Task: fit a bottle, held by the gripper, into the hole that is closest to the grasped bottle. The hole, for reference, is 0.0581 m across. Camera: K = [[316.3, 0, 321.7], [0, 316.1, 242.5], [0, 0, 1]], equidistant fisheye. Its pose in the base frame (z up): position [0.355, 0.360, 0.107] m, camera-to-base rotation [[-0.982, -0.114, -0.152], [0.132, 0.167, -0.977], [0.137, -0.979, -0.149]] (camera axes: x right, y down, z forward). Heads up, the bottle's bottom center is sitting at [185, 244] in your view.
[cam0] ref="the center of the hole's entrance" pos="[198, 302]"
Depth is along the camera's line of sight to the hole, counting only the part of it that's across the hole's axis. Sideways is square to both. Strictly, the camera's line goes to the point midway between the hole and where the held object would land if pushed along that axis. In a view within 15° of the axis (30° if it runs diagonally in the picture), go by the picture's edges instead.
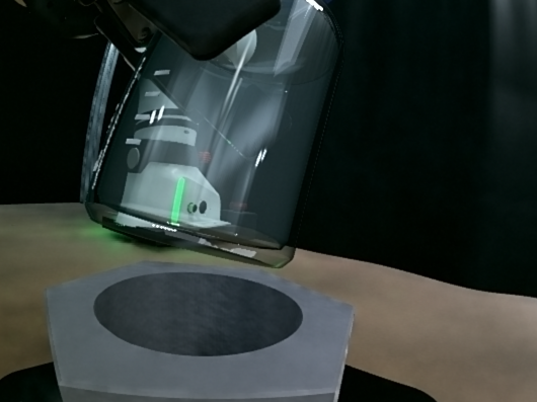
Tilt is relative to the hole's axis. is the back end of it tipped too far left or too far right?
right
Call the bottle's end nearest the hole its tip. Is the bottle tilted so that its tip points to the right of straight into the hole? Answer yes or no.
no
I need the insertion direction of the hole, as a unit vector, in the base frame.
[0.00, 0.00, -1.00]
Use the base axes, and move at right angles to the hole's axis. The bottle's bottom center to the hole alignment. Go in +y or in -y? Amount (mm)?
-y, 4 mm
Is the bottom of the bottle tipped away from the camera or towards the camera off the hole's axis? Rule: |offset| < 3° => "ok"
towards
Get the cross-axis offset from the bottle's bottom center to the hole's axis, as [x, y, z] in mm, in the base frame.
[-3.3, -3.6, 0.0]
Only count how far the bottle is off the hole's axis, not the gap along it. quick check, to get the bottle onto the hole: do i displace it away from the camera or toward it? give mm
away from the camera, 3 mm
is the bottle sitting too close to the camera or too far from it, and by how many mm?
too close to the camera, 3 mm
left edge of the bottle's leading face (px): [91, 219]
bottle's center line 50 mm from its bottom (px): [241, 72]
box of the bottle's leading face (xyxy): [86, 218, 285, 270]
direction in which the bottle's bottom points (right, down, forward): [-0.23, 0.97, -0.08]
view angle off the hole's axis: 69°
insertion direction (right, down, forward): [-0.14, 0.98, 0.15]
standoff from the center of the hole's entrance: 16 mm
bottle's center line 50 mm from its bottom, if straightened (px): [214, 52]
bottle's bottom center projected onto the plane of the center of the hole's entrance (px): [183, 305]
